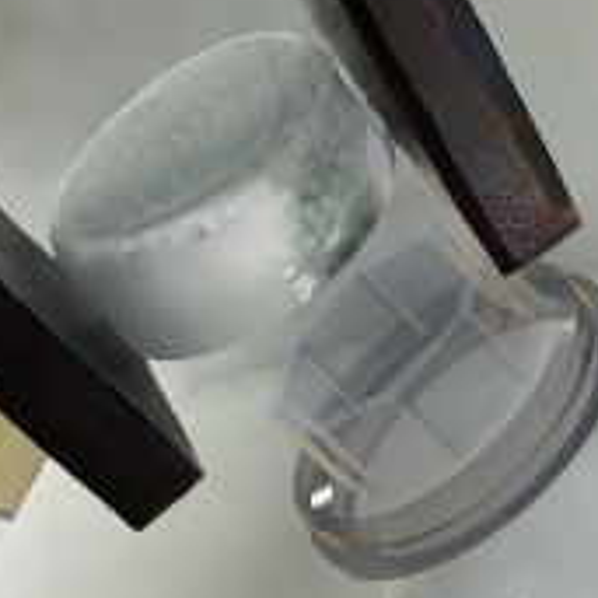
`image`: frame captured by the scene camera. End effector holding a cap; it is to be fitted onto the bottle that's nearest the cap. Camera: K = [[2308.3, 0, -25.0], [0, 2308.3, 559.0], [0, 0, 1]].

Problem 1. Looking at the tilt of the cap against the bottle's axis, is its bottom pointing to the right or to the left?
left

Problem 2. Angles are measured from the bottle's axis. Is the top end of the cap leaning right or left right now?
Right

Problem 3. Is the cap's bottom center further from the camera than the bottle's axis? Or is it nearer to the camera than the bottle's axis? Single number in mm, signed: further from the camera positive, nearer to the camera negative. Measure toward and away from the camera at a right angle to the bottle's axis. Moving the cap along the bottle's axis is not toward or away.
+9

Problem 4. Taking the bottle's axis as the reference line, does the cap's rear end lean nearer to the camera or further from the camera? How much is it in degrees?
4 deg nearer

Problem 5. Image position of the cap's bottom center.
(252, 241)

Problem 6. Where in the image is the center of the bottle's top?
(375, 327)

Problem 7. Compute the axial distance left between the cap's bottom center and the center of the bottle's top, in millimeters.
8

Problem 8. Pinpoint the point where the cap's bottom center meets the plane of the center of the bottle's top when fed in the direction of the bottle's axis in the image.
(321, 309)
